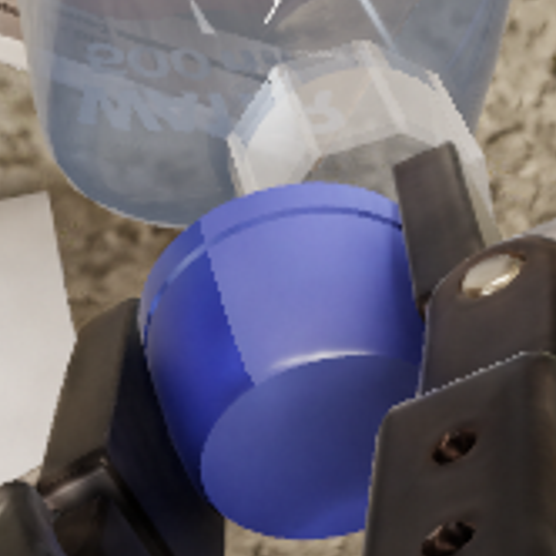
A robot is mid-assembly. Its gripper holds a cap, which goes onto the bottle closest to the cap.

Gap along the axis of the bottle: 3.3 mm
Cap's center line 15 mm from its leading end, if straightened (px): [322, 393]
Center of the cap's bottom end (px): [290, 298]
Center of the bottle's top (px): [378, 228]
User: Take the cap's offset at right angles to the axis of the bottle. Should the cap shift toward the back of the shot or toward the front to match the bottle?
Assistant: Toward the front
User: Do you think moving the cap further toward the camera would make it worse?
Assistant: No
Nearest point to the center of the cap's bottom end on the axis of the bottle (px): [386, 246]
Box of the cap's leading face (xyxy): [137, 176, 438, 405]
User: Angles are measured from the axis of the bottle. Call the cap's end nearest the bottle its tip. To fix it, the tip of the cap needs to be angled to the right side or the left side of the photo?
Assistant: It needs to be angled to the left side.
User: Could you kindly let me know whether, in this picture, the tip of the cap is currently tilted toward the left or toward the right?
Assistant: The tip is tilted toward the right.
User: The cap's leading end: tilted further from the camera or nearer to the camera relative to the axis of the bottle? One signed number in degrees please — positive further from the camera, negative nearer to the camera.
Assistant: -3.9
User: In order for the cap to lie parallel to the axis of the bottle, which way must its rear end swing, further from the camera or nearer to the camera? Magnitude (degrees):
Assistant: 3.9° nearer
